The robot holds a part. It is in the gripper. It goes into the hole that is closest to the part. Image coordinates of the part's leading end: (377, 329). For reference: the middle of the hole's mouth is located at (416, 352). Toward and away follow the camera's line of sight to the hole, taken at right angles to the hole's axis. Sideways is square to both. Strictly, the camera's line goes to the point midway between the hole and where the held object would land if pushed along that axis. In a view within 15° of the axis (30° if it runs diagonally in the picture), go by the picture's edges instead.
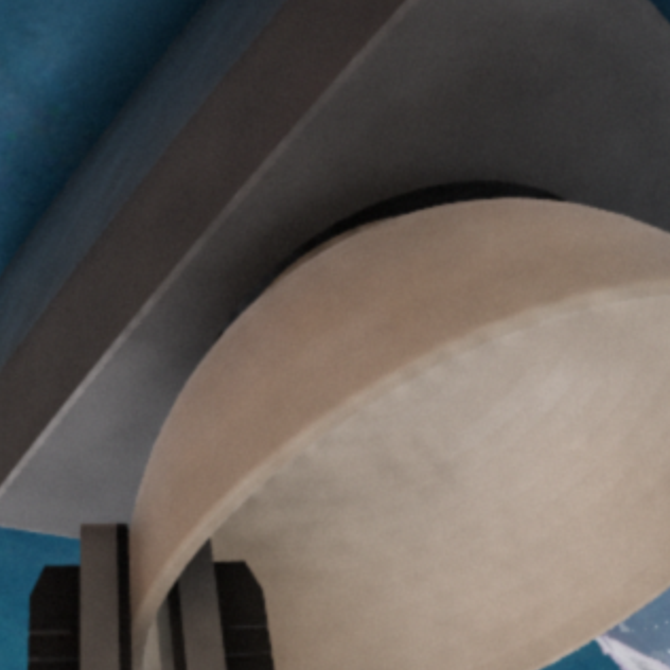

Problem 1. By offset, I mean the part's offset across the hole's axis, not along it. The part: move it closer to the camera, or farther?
Farther
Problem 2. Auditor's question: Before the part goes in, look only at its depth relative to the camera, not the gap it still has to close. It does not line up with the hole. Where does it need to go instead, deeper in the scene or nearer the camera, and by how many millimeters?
Deeper in the scene, 13.7 mm
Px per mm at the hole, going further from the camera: 3.0
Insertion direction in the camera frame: [-0.29, -0.82, 0.50]
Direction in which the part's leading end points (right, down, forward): [-0.30, -0.81, 0.50]
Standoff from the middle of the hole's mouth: 1.0 mm
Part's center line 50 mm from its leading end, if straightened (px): (497, 554)
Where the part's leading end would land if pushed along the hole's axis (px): (375, 325)
